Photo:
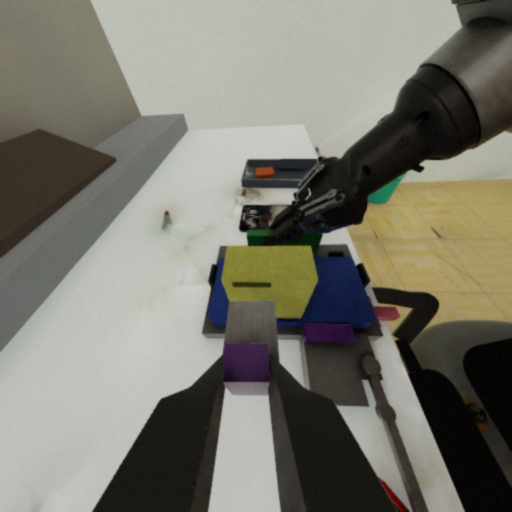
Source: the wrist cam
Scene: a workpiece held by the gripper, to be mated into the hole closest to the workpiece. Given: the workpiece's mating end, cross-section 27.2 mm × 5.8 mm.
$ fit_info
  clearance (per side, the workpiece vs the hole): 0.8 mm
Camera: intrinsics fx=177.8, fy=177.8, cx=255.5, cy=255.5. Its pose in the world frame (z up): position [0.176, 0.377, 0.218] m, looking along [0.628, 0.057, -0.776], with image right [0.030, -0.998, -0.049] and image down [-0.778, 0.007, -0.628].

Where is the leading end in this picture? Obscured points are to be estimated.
[252, 303]
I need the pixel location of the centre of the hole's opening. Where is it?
[251, 284]
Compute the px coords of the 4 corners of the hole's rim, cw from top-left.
[231, 282], [271, 282], [271, 287], [233, 287]
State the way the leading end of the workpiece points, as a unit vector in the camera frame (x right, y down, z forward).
[0.01, -0.71, 0.70]
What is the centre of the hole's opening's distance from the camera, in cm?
13.3 cm
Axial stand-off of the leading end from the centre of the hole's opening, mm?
20 mm
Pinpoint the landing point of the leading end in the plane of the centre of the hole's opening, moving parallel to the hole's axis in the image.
[253, 274]
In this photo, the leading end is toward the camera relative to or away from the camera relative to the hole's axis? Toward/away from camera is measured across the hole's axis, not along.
toward
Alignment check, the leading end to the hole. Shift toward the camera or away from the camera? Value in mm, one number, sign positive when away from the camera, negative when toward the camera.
14
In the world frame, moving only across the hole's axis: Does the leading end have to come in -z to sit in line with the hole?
yes
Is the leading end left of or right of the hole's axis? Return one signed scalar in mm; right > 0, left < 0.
1
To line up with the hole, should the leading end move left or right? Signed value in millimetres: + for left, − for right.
1
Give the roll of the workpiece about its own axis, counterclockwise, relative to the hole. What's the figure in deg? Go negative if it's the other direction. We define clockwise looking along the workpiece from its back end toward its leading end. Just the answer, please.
0
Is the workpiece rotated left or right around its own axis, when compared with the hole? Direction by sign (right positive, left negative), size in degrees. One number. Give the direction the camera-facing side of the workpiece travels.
0
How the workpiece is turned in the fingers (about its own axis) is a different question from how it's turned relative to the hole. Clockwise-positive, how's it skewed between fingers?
-6°
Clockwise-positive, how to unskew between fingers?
+6°
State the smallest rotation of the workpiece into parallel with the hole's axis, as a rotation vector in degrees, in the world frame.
[0, -6, -2]
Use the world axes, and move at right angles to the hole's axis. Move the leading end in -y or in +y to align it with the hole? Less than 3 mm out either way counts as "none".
none
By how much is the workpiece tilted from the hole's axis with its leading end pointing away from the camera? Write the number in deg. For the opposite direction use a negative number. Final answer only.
6
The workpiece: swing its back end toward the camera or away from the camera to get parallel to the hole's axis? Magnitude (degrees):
6° away
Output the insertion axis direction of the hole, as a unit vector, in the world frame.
[1.00, 0.00, 0.00]
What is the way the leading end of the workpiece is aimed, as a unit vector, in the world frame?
[0.99, 0.03, -0.10]
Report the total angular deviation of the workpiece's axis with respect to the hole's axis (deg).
6
